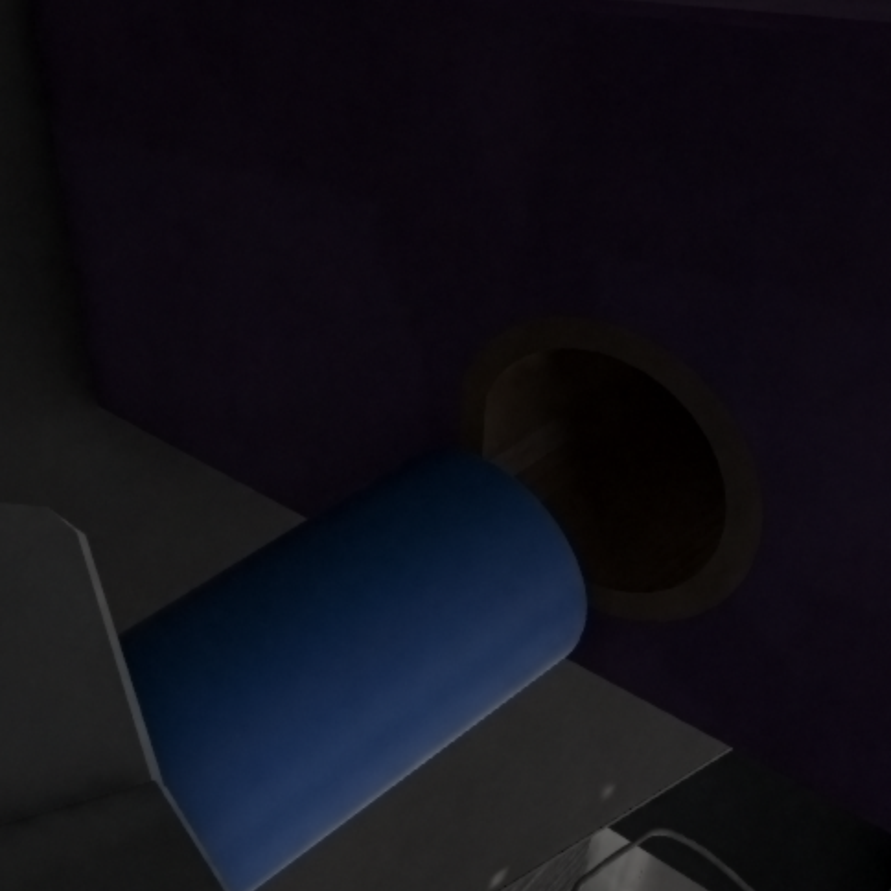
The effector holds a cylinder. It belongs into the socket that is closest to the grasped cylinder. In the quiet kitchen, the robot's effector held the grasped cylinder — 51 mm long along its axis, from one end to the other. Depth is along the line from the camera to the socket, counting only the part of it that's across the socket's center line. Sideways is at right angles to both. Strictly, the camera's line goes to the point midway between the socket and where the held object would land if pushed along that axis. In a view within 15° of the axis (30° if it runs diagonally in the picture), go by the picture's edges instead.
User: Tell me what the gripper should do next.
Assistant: Tilt the cylinder's rear end 5° towards the camera, pivoting on its leading end. Move the cylinder 2.6 mm towards the camera. Then slide it straight in.
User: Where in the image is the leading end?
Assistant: (490, 550)
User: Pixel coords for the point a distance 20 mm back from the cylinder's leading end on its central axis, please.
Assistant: (239, 721)
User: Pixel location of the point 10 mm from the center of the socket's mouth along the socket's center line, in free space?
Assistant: (490, 543)
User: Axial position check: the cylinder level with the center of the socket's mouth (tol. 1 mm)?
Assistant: no
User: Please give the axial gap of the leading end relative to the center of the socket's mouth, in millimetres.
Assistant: 8.1 mm
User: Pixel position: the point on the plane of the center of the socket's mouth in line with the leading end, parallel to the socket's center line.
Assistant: (570, 494)
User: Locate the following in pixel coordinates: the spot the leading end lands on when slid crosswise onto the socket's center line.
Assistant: (510, 529)
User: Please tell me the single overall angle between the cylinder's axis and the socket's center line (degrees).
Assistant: 5°
